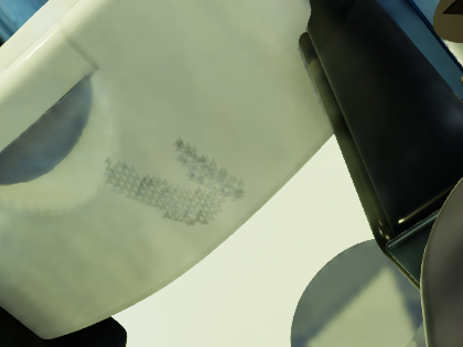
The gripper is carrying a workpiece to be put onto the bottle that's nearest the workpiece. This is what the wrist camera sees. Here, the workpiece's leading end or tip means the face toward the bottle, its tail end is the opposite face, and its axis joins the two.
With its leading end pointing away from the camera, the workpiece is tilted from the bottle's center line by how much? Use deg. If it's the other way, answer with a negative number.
3
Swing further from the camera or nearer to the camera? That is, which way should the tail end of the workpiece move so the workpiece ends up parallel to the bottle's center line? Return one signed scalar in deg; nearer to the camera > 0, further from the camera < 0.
-3
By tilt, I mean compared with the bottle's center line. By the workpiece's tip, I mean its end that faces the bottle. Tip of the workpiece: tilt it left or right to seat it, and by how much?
Left by 3°
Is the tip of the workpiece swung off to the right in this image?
Yes.
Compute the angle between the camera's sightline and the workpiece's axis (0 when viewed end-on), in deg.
67 degrees
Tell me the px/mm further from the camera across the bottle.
6.2
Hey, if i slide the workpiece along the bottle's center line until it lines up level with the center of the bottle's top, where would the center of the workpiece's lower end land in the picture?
[308, 308]
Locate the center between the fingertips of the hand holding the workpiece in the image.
[197, 177]
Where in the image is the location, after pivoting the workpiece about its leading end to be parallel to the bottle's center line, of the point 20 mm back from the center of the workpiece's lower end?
[61, 45]
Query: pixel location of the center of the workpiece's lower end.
[186, 178]
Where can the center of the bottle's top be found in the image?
[355, 303]
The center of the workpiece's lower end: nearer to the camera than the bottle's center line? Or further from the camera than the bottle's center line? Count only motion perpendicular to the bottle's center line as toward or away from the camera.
Further
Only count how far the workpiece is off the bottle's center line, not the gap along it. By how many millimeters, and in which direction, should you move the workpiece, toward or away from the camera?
5.2 mm toward the camera
